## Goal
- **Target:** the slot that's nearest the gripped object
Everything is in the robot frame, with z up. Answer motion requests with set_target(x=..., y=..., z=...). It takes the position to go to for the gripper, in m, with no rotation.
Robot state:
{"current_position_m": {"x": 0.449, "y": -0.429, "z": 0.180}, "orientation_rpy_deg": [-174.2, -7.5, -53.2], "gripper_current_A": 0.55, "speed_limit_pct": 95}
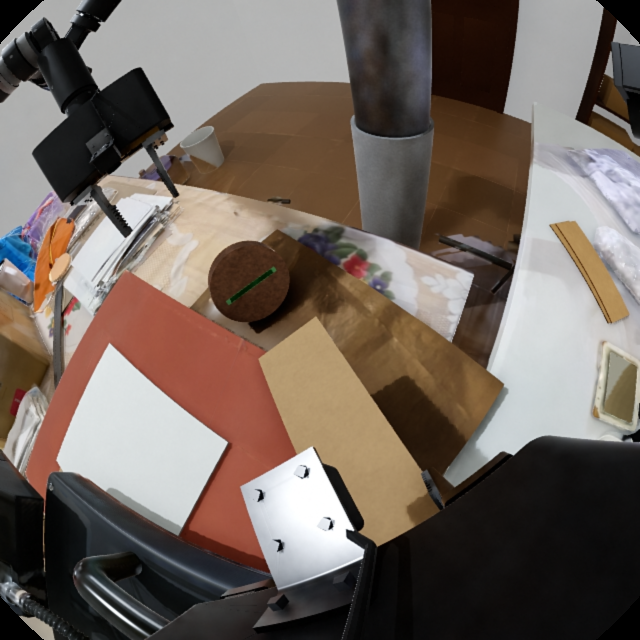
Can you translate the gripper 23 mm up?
set_target(x=0.449, y=-0.429, z=0.203)
